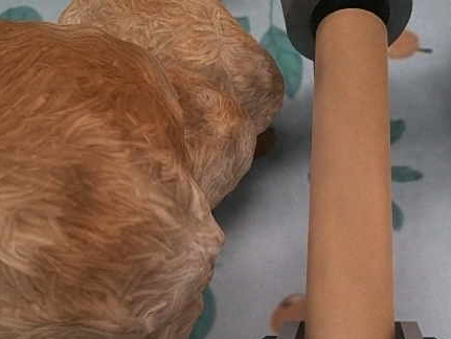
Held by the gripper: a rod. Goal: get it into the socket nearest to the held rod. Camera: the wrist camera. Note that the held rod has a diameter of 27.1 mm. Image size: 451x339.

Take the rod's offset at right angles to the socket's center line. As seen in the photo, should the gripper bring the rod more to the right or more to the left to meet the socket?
It should bring it more to the right.
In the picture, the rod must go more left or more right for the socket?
More right
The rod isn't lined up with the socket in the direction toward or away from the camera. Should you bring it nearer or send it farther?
Nearer
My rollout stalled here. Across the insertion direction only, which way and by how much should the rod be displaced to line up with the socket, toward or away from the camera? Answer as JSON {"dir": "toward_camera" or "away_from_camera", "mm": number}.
{"dir": "toward_camera", "mm": 2.6}
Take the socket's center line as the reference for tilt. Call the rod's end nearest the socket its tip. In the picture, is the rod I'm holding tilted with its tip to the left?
No
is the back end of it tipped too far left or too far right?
left
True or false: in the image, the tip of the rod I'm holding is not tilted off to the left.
True
